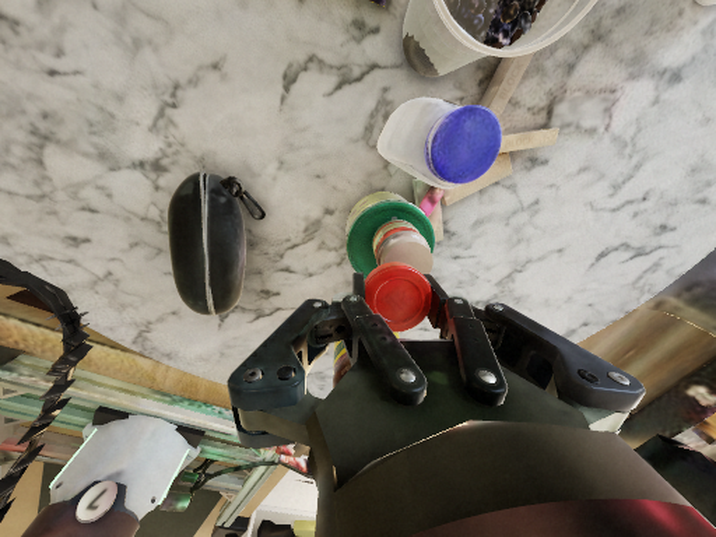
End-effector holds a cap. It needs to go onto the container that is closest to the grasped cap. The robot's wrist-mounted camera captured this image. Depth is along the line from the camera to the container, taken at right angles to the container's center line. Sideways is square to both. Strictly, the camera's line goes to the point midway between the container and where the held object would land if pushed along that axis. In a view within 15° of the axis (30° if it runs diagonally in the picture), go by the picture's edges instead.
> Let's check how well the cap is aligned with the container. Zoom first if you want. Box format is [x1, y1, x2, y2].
[320, 210, 480, 370]
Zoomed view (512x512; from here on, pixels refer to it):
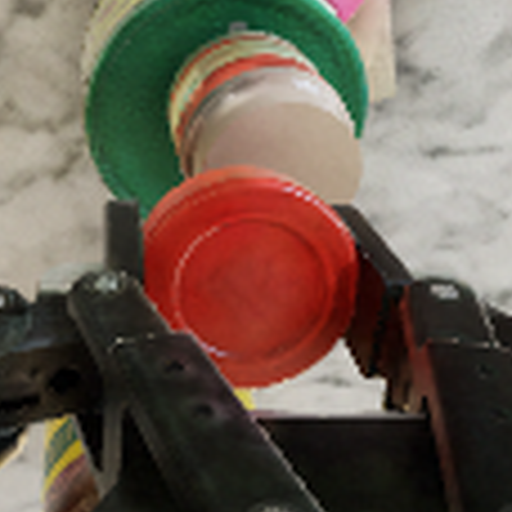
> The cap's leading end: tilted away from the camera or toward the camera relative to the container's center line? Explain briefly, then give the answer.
If it were straight, the cap would be seen about 35° from end-on
It's seen about 22° from end-on
Its back end leans 35 - 22 = 13° toward the camera, so its leading end points away from the camera
Answer: Away
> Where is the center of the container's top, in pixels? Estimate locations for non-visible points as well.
(282, 178)
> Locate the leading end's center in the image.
(236, 266)
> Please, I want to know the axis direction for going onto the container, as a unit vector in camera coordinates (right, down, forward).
[-0.06, -0.45, 0.89]
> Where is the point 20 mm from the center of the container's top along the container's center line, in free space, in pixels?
(304, 218)
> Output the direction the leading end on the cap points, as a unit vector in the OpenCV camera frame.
[-0.03, -0.24, 0.97]
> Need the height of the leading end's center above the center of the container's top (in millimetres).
28.8 mm
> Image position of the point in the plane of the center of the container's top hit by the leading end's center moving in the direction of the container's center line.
(214, 202)
